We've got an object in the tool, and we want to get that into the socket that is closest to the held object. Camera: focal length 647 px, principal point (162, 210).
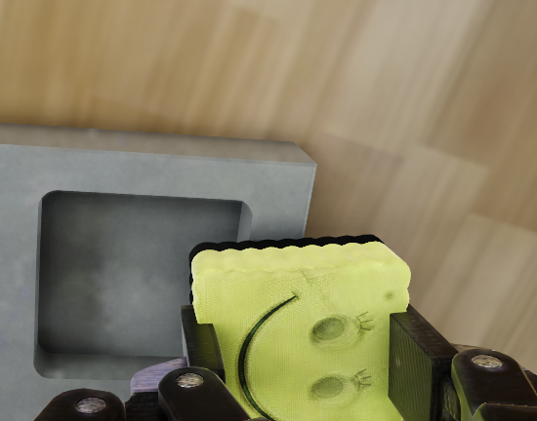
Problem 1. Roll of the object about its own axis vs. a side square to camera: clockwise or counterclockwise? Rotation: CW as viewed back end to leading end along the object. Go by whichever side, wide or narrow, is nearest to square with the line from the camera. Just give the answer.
Clockwise

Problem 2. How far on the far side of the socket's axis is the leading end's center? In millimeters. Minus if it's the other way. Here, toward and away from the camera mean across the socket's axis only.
+21.2

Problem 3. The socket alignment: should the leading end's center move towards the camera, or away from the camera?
Towards

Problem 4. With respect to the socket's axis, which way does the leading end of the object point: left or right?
Right

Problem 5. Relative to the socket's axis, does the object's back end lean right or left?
Left

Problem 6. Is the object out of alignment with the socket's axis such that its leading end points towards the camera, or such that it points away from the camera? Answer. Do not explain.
Away

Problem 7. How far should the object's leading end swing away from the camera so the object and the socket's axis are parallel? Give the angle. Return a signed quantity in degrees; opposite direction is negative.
-7

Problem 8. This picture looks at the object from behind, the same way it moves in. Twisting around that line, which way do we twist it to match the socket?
Clockwise.

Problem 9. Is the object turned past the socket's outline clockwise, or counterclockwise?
counterclockwise

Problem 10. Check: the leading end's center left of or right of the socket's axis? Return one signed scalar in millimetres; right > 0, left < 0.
+33.7

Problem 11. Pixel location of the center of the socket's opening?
(139, 293)

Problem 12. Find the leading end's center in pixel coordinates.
(285, 328)

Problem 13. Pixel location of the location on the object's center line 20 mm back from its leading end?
(302, 364)

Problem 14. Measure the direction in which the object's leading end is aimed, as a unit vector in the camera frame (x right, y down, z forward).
[-0.02, -0.25, 0.97]

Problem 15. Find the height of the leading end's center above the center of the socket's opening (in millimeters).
4.5 mm

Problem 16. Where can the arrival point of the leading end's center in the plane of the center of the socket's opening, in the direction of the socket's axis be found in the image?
(280, 320)

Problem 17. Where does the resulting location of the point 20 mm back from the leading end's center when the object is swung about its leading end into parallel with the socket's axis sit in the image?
(307, 372)
